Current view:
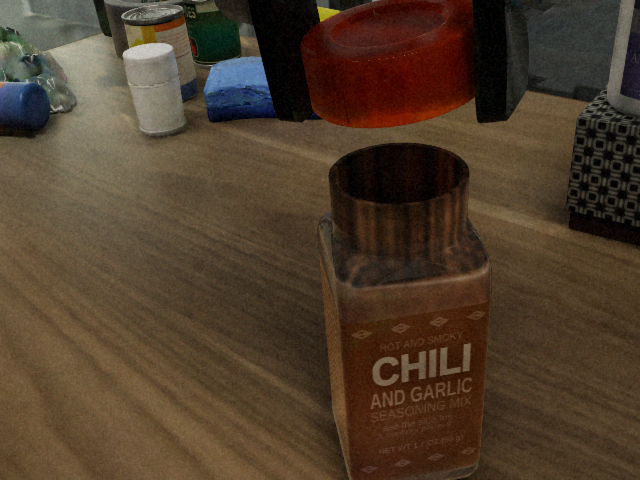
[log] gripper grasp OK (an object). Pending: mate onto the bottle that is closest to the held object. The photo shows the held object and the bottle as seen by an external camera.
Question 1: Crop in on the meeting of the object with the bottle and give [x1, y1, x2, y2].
[250, 20, 530, 300]
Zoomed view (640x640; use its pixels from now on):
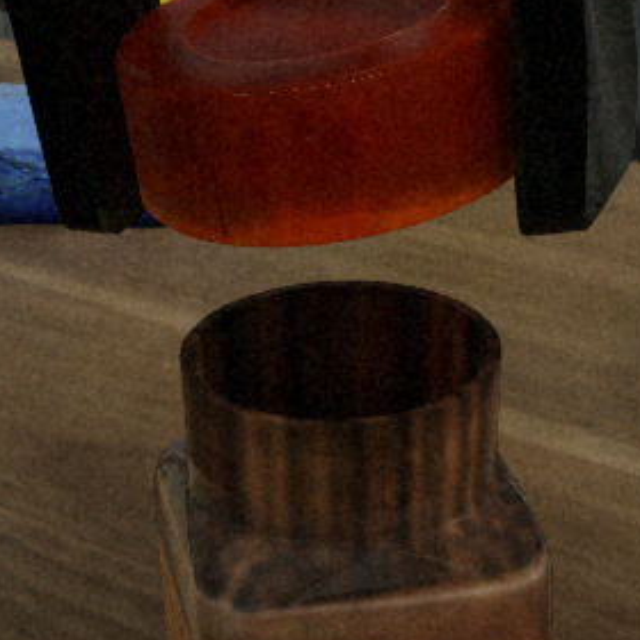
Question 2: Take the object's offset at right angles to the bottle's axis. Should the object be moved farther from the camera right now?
No
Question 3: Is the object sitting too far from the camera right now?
Yes
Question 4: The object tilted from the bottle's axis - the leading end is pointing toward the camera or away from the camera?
away
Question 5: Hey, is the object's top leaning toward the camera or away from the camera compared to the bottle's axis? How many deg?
toward, 3°
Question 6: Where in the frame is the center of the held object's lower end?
[339, 153]
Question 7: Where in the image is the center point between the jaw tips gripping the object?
[341, 225]
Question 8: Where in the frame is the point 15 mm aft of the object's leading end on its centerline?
[318, 19]
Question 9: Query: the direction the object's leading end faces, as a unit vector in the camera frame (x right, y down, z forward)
[0.21, 0.81, 0.55]
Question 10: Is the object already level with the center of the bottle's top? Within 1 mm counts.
no
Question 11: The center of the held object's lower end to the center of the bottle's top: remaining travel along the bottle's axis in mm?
23 mm
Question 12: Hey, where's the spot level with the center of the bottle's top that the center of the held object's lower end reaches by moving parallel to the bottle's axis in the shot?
[342, 340]
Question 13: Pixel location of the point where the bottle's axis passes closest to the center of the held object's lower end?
[335, 159]
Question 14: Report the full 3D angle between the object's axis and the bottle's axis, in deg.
8°
